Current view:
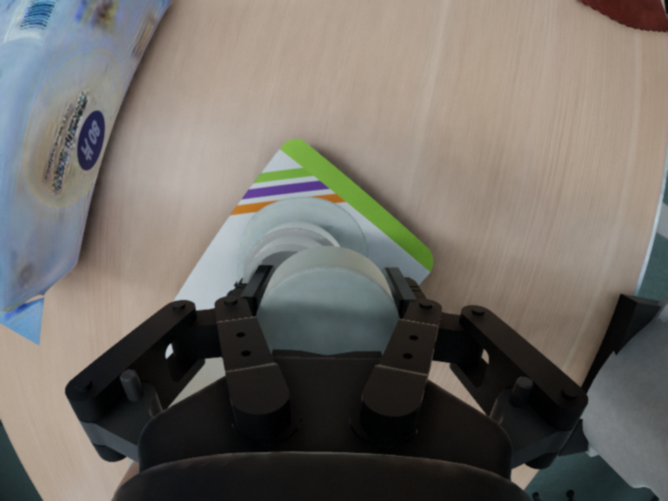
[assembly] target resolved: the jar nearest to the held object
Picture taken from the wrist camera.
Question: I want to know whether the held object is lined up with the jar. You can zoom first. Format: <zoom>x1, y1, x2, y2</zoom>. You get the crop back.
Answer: <zoom>170, 170, 430, 430</zoom>
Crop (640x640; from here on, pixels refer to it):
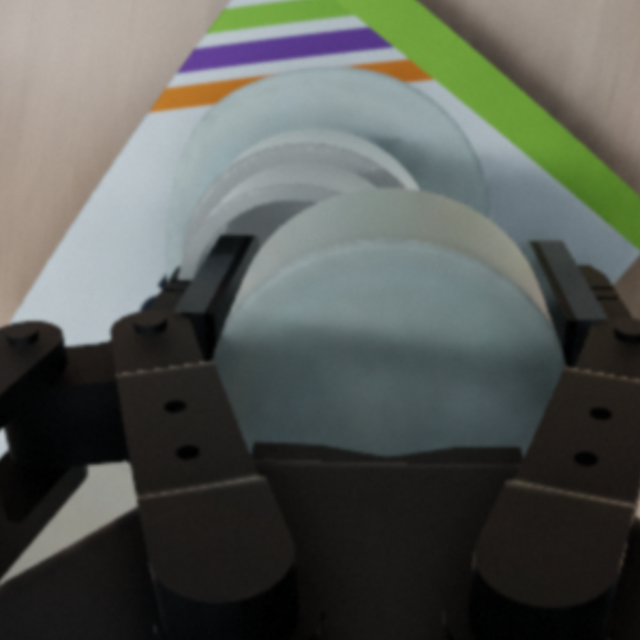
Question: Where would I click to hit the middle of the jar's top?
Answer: (297, 305)
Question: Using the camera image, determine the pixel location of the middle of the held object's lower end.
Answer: (390, 335)
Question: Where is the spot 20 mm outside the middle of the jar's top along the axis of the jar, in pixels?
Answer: (282, 351)
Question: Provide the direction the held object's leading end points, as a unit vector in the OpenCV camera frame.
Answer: [-0.01, -0.32, 0.95]
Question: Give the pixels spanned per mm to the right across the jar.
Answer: 5.7
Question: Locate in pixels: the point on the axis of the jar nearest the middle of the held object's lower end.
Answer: (293, 316)
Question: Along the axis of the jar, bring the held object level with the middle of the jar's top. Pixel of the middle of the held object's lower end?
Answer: (390, 324)
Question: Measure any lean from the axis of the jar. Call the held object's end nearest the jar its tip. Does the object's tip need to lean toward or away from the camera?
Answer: It needs to lean away from the camera.
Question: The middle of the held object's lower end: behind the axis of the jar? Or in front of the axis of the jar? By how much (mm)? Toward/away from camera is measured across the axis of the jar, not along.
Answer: 0.5 mm behind
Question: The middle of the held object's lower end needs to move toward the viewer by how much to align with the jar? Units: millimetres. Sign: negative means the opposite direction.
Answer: 0.5
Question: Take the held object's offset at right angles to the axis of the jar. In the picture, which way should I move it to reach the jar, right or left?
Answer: left
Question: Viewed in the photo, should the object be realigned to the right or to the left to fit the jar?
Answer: Left
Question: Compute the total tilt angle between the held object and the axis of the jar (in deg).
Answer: 5
